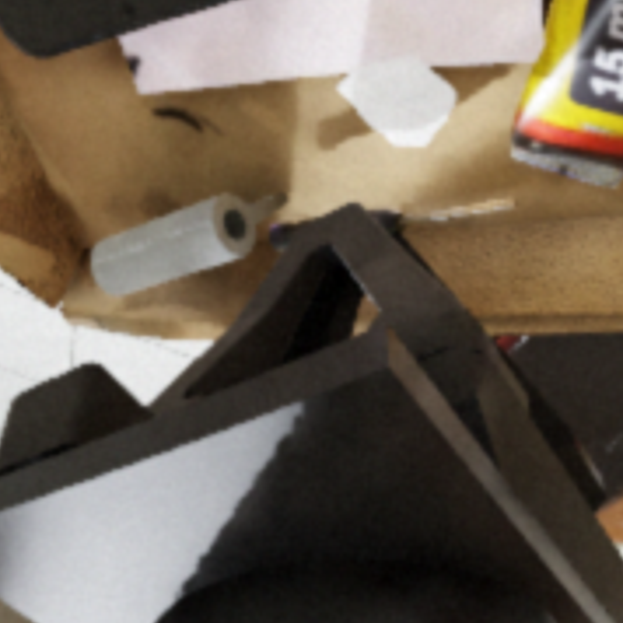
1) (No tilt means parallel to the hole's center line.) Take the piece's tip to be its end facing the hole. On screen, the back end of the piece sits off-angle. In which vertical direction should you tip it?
Up

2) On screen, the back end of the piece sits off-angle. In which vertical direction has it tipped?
Down

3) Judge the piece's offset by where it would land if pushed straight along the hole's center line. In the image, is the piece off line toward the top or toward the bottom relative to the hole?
Toward the bottom

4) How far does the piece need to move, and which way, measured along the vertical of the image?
6 mm toward the top

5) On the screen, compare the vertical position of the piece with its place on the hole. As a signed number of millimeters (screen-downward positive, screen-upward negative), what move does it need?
-6 mm

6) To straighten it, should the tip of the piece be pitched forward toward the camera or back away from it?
The tip should be pitched forward toward the camera.

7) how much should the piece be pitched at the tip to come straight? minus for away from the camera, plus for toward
+6°

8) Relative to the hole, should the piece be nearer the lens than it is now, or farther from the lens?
Nearer

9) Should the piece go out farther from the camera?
No

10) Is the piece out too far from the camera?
Yes
